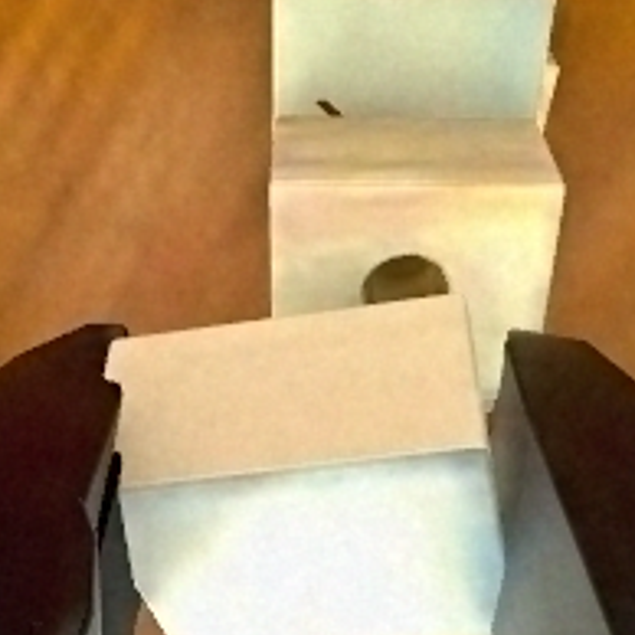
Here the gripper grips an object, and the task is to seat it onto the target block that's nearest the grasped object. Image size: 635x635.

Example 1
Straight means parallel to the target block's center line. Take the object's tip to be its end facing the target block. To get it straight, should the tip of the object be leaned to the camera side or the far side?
Lean it 10° to the far side.
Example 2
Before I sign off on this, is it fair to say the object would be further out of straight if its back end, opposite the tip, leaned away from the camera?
Yes
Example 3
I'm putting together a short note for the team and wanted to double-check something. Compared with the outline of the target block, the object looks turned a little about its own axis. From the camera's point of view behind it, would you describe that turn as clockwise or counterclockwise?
Counterclockwise
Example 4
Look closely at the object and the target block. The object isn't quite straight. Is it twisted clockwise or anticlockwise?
anticlockwise
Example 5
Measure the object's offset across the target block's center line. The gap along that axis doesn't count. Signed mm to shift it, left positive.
-10 mm
